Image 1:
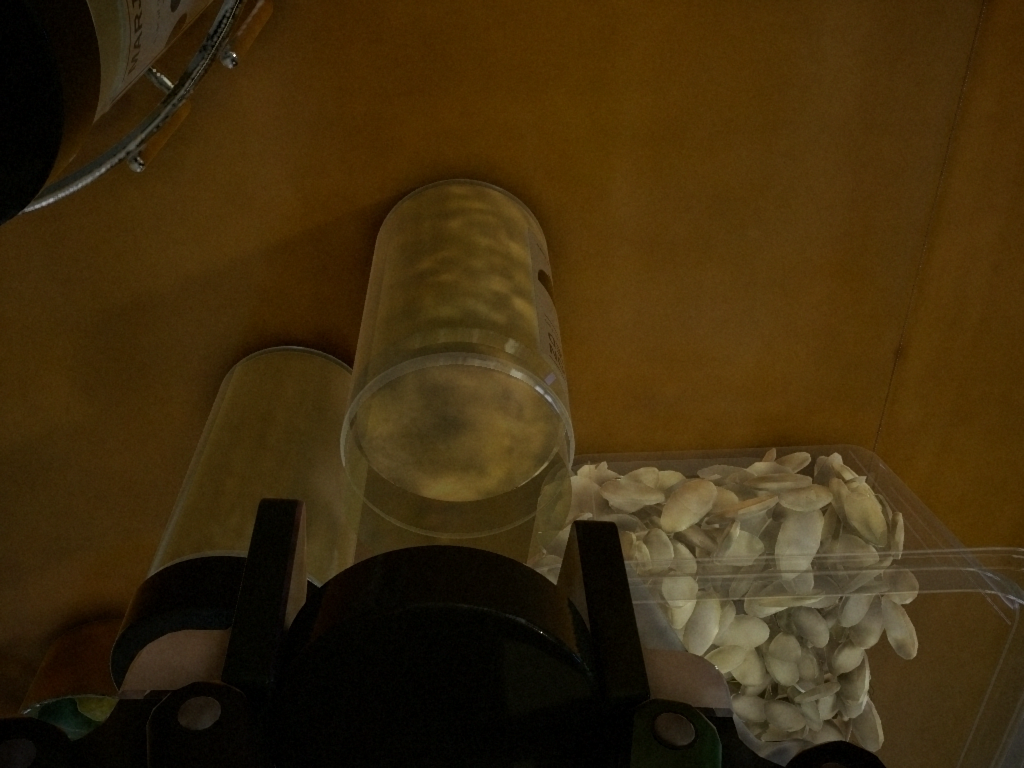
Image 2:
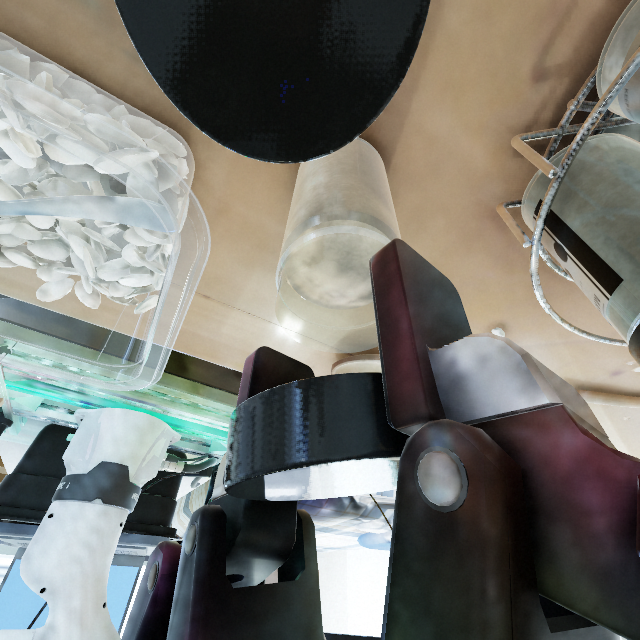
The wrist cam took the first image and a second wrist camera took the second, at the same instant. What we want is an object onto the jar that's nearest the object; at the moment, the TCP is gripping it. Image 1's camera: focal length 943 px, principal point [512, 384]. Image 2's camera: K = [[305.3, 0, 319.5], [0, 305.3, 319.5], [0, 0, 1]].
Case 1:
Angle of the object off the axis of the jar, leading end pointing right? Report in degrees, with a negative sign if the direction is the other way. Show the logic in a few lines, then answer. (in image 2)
Leading end at [337, 418]
10 mm back along its center line: [343, 469]
If it were straight, that would be at [337, 468]
The difference has a component of 6.5 px right
At about 5.2 px/mm, that's 6.5 / 5.2 = 1.2 mm
Its back end leans asin(1.2 / 10) = 7° that way, so its leading end points left
=> -7
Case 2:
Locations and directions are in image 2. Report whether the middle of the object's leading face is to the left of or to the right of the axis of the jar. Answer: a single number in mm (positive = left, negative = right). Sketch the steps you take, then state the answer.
Leading end at [337, 418], jar at [341, 314]
Gap along the axis ≈ 33.3 mm
Pushed straight on, it lands at [337, 307]
Its miss has a component of 3.8 px left
Scale that way ≈ 3.46 px/mm
Offset = 3.8 / 3.46 = 1.1 mm
=> 1.1
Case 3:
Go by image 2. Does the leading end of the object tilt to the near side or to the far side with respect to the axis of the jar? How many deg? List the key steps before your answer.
Leading end at [337, 418]
10 mm back along its center line: [343, 469]
If it were straight, that would be at [337, 468]
The difference has a component of 1.9 px to the far side
At about 1.62 px/mm, that's 1.9 / 1.62 = 1.2 mm
Its back end leans asin(1.2 / 10) = 7° that way, so its leading end points to the near side
=> Near side, 7°
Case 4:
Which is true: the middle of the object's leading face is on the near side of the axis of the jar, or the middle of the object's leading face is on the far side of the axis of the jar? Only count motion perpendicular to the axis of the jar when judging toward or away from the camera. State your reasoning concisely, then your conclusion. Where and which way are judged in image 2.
Image 2: leading end at [337, 418], jar at [341, 314]
Image 1: leading end at [439, 672], jar at [457, 499]
Let g be the gap along the axis, d the offset away from image 2's camera, and s the offset to the right in image 2
s ≈ -1.1 mm
In image 2 it looks 22.1 mm out along the axis: 0.73 g + 0.69 d + 0.01 s = 22.1
In image 1 it looks 24.5 mm out along the axis: 0.68 g - 0.46 d - 0.57 s = 24.5
Solving: g = 33.1 mm, d = -3.0 mm
=> Near side
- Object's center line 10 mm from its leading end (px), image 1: [438, 725]
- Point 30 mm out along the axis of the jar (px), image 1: [452, 641]
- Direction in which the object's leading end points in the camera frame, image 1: [-0.05, -0.43, 0.90]
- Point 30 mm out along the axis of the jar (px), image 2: [342, 410]
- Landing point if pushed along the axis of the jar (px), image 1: [446, 511]
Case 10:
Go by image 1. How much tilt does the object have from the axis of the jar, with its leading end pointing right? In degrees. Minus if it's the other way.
-1
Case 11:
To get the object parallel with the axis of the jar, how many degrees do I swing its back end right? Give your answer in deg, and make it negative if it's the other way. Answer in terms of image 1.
-1
